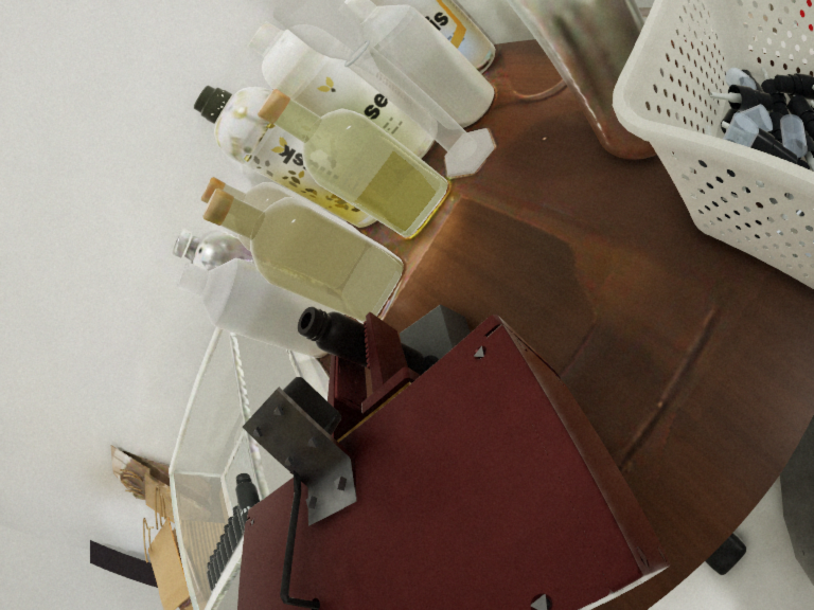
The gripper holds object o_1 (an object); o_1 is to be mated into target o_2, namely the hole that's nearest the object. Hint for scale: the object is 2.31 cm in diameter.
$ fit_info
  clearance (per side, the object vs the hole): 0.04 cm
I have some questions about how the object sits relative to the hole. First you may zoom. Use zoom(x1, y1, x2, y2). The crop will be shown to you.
zoom(300, 250, 480, 430)
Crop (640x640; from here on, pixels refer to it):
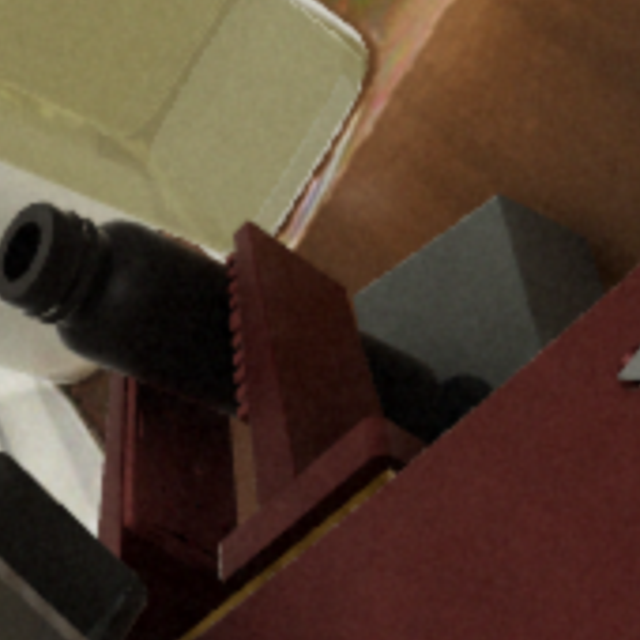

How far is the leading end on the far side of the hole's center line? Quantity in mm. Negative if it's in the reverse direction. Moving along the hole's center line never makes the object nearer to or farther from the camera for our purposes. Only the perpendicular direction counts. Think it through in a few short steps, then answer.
Leading end at [398, 414], hole at [455, 434]
Gap along the axis ≈ 9.2 mm
Pushed straight in, it lands at [430, 423]
Its miss has a component of 27.2 px farther from the camera
Scale that way ≈ 3.71 px/mm
Offset = 27.2 / 3.71 = 7.3 mm
Answer: +7.3

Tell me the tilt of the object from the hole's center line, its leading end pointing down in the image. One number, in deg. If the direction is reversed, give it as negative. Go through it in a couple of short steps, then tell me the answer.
Leading end at [398, 414]
50 mm back along its center line: [207, 333]
If it were straight, that would be at [192, 350]
The difference has a component of 20.9 px up in the image
At about 6.0 px/mm, that's 20.9 / 6.0 = 3.5 mm
Its tail end leans asin(3.5 / 50) = 4° that way, so its leading end points down in the image
Answer: +4

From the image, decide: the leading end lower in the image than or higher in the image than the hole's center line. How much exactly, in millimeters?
Higher, 0.5 mm

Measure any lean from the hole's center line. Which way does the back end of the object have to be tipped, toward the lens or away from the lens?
Away from the lens

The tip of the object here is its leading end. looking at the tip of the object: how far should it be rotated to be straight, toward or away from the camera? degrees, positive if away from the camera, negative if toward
-3°
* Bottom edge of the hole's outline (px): [438, 493]
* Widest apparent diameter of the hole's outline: 123 px
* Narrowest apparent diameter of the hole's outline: 90 px
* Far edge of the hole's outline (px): [413, 421]
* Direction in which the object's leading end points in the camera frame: [0.64, 0.38, 0.66]
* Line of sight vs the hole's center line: 43°
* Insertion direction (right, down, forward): [0.70, 0.32, 0.64]
